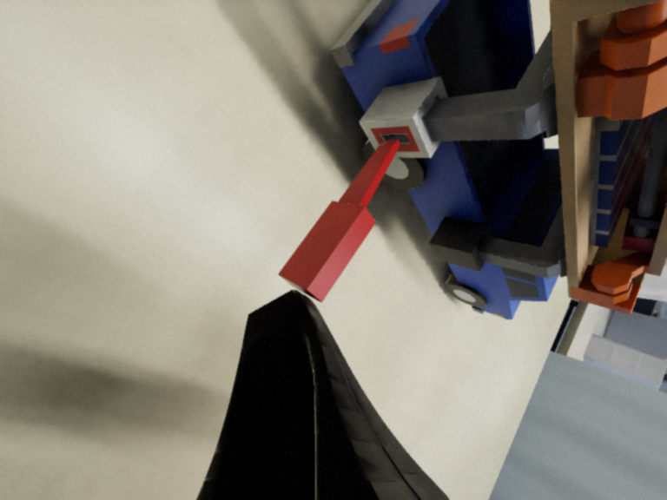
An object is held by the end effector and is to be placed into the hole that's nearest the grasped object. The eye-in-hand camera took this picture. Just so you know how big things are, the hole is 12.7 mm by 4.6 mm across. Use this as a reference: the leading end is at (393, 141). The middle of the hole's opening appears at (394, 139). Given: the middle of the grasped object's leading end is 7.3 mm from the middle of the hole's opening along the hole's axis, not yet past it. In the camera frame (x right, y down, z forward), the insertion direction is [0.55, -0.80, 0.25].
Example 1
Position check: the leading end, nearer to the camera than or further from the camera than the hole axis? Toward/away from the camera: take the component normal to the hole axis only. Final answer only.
Nearer
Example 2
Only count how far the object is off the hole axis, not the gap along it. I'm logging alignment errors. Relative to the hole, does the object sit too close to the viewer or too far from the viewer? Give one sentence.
It sits too close to the viewer.
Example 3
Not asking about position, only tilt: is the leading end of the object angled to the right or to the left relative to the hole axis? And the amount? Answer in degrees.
0°
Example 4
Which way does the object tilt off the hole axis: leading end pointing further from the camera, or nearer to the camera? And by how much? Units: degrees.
0°
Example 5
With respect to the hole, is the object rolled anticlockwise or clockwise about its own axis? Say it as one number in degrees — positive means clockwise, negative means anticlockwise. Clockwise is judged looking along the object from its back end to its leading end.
-2
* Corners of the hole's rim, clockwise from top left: (380, 135), (405, 134), (409, 144), (385, 144)
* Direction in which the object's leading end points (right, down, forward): [0.56, -0.79, 0.25]
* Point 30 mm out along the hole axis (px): (359, 190)
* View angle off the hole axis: 54°
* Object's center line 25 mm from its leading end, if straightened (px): (361, 186)
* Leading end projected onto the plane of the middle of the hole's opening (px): (402, 128)
